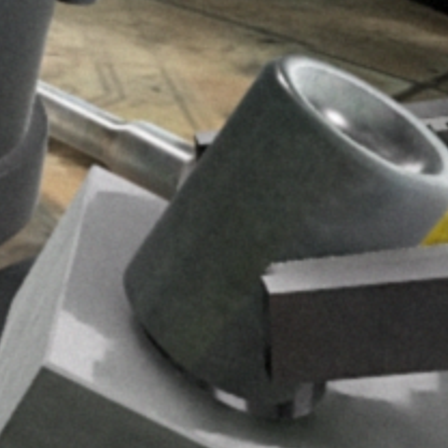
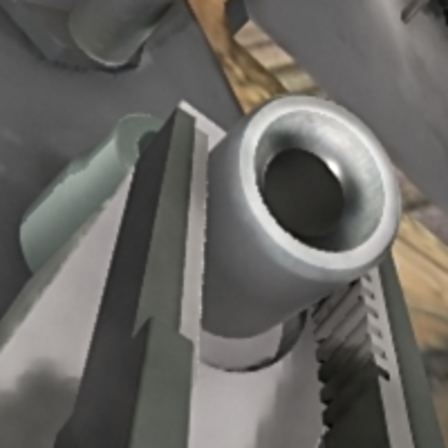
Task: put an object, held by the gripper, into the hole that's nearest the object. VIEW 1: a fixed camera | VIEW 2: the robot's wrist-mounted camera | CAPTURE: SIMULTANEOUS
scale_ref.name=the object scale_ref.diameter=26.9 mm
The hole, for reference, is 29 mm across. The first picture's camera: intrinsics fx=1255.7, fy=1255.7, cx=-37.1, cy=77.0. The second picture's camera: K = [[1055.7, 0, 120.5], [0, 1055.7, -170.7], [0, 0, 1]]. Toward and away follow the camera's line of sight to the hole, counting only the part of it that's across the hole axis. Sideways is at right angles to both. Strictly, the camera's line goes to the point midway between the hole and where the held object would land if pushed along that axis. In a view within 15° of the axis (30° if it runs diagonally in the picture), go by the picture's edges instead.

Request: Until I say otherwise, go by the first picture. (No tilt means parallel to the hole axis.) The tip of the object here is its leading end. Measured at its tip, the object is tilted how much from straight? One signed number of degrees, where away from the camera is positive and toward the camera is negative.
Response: -5°

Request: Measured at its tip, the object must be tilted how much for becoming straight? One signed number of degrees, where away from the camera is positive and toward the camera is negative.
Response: +5°

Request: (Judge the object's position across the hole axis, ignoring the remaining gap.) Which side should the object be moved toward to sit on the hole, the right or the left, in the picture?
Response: right

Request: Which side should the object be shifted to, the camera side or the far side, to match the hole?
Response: The far side, 3 mm.

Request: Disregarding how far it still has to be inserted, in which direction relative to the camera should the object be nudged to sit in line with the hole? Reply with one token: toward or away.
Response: away
